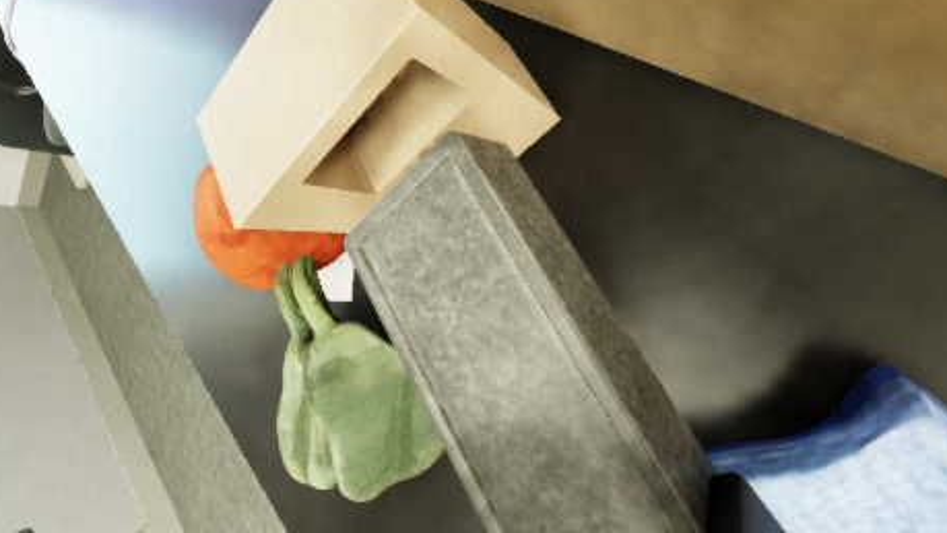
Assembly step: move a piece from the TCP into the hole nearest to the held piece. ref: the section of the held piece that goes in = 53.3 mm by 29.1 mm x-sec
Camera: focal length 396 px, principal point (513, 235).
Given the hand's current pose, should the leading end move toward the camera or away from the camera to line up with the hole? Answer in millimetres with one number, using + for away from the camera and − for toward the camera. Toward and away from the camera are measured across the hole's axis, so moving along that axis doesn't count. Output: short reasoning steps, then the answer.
Leading end at (424, 189), hole at (390, 138)
Gap along the axis ≈ 22.8 mm
Pushed straight in, it lands at (394, 133)
Its miss has a component of 3.2 px toward the camera
Scale that way ≈ 1.95 px/mm
Offset = 3.2 / 1.95 = 1.6 mm
Answer: +1.6
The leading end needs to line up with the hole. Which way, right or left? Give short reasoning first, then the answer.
Leading end at (424, 189), hole at (390, 138)
Gap along the axis ≈ 22.8 mm
Pushed straight in, it lands at (394, 133)
Its miss has a component of 5.4 px right
Scale that way ≈ 3.11 px/mm
Offset = 5.4 / 3.11 = 1.7 mm
Answer: Left
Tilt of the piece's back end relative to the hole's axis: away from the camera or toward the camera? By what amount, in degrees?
Away, 4°
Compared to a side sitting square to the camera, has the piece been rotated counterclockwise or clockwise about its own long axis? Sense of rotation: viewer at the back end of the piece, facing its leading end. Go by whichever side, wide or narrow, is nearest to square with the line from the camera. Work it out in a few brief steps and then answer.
Across its leading end, its midline runs from (376, 235) to (481, 133)
Square to the camera, that would run from (346, 230) to (496, 150)
So it's rolled about 34° counterclockwise
Answer: Counterclockwise
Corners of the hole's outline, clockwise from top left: (411, 56), (476, 95), (376, 195), (300, 183)
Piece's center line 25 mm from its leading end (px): (463, 258)
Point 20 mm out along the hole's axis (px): (416, 187)
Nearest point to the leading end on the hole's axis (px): (420, 194)
